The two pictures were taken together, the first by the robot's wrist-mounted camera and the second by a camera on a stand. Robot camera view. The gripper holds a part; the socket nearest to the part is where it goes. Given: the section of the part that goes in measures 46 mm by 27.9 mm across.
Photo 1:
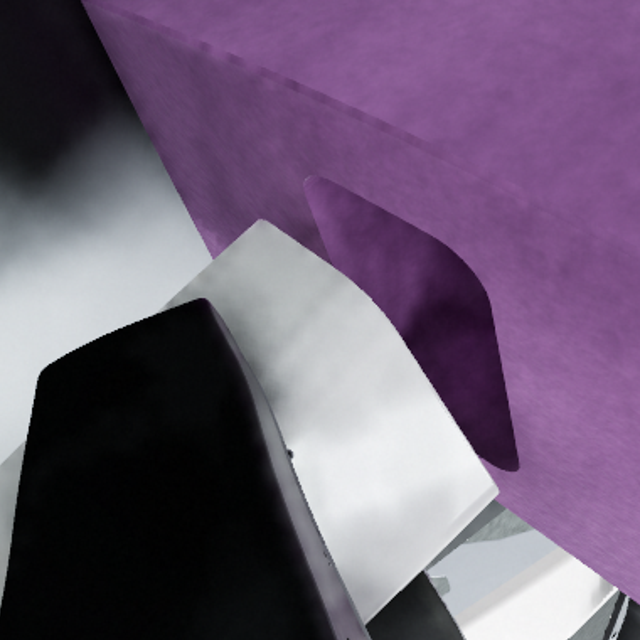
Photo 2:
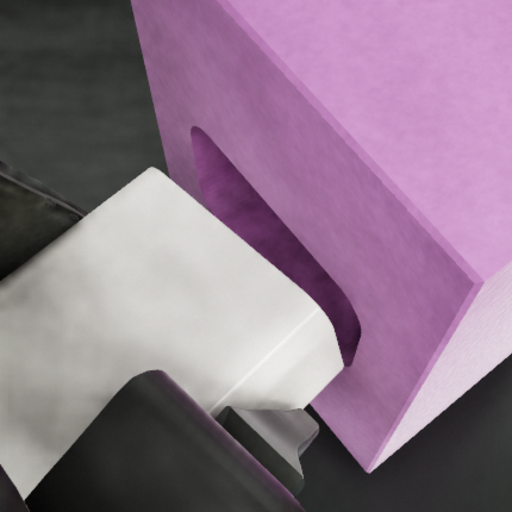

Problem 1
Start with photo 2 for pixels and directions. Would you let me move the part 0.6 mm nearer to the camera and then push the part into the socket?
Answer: No. Swing the part's tail end 8° toward the top of the picture and 2° nearer to the camera, pivoting on its leading end. Turn it 9° clockwise, as seen from its tail end. Then make that move, and guide it straight in.

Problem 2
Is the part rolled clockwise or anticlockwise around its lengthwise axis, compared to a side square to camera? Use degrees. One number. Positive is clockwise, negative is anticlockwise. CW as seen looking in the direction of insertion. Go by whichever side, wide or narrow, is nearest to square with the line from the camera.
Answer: -30
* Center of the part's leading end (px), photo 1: (386, 364)
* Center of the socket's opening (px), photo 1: (418, 338)
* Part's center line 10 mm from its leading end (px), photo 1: (328, 419)
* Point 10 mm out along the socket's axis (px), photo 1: (364, 391)
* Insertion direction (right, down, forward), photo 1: [0.67, -0.68, 0.30]
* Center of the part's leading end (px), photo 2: (249, 270)
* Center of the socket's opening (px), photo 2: (273, 252)
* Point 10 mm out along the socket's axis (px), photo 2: (226, 282)
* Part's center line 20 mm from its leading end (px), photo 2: (159, 347)
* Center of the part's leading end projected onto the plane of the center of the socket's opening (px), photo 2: (273, 254)
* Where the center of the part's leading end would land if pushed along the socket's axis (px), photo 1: (414, 336)
